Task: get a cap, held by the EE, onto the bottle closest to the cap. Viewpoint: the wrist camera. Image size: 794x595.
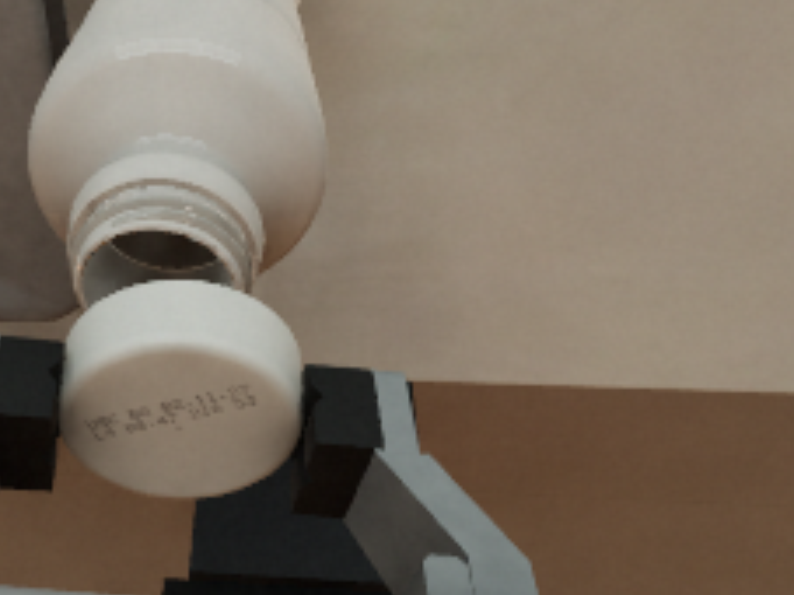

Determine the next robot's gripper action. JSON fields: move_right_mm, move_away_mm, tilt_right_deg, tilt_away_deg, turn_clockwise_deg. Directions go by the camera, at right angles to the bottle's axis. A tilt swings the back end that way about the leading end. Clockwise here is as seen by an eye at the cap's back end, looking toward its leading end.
{"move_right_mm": -6.0, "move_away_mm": 11.3, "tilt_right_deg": -3, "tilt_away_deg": 1, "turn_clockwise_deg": 0}
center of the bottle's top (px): [157, 294]
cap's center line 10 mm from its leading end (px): [179, 416]
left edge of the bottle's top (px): [72, 282]
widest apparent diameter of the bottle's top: 171 px
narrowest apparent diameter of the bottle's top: 128 px
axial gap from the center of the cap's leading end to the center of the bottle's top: 29.8 mm
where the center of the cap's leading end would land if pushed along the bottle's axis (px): [194, 252]
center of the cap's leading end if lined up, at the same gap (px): [139, 409]
